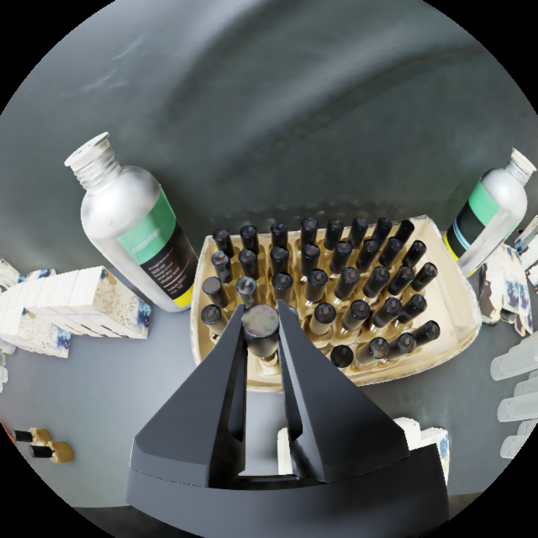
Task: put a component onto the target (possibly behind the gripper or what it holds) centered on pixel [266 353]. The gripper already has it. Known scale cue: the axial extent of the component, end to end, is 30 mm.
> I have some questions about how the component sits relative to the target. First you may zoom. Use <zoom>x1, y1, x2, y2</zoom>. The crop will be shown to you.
<zoom>220, 290, 320, 390</zoom>
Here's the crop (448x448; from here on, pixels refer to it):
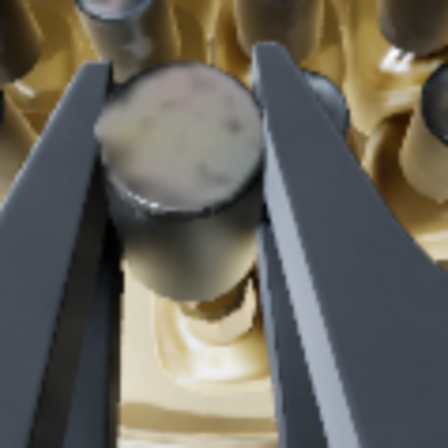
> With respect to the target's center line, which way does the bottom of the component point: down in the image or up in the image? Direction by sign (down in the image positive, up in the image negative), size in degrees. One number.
6.0
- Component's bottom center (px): (189, 239)
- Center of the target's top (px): (208, 283)
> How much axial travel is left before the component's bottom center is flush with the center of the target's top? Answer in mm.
Unclear from nearly end-on: probably 24 to 39 mm. A side view would settle it.
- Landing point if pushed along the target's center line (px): (208, 283)
